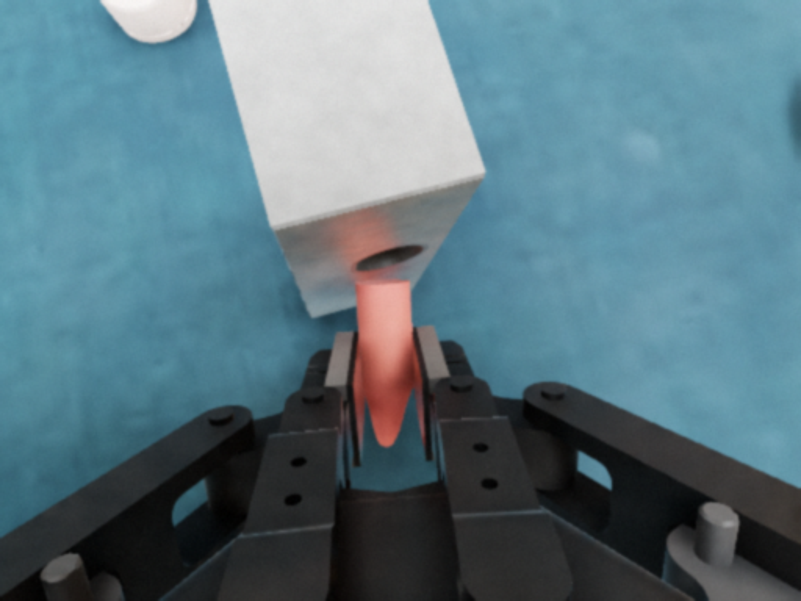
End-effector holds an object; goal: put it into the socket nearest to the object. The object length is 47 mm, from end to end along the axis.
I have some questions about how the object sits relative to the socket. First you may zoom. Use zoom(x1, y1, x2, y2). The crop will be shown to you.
zoom(270, 180, 570, 480)
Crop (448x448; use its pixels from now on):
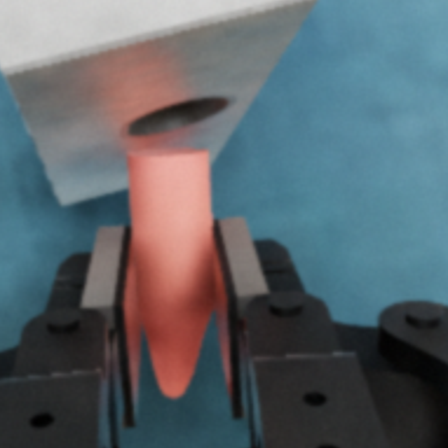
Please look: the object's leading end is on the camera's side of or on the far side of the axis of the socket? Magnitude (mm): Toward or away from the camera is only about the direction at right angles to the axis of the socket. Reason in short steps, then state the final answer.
Leading end at (166, 151), socket at (177, 116)
Gap along the axis ≈ 3.1 mm
Pushed straight in, it lands at (162, 136)
Its miss has a component of 14.6 px away from the camera
Scale that way ≈ 1.15 px/mm
Offset = 14.6 / 1.15 = 12.7 mm
Answer: Far side, 12.7 mm
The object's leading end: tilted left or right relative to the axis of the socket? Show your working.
Leading end at (166, 151)
30 mm back along its center line: (174, 306)
If it were straight, that would be at (213, 306)
The difference has a component of 38.4 px left
At about 5.34 px/mm, that's 38.4 / 5.34 = 7.2 mm
Its tail end leans asin(7.2 / 30) = 14° that way, so its leading end points right
Answer: Right
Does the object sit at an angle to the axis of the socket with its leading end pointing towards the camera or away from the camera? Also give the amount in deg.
Towards, 15 deg
